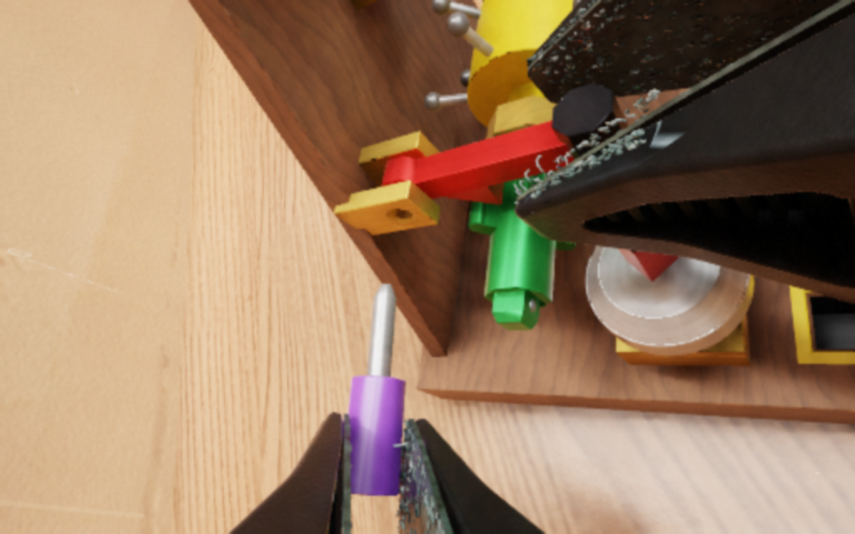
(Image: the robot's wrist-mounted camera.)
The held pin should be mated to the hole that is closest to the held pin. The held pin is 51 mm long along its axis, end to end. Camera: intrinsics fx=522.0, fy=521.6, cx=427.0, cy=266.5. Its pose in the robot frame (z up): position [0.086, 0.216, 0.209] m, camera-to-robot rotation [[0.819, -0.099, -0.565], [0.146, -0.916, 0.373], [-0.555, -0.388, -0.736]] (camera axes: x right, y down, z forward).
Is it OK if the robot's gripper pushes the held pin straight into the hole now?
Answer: Not yet. Swing the held pin's rear end 6° left, pivoting on its leading end. Move the held pin 5.7 mm away from the camera. Then push it straight in.

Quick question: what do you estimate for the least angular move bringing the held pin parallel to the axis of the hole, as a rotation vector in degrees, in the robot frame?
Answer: [-4, 0, -4]

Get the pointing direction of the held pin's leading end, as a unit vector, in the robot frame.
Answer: [-0.07, 1.00, 0.07]

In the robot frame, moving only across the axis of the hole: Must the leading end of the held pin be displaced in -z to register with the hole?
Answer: Yes

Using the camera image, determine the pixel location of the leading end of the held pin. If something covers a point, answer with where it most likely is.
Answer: [386, 284]

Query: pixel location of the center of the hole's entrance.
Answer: [400, 216]

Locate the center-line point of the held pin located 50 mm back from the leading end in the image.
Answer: [369, 489]

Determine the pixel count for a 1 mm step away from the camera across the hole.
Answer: 1.5

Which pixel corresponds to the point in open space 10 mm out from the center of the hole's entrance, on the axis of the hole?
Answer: [395, 246]

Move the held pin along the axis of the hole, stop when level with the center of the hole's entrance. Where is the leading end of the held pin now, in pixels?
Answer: [401, 206]
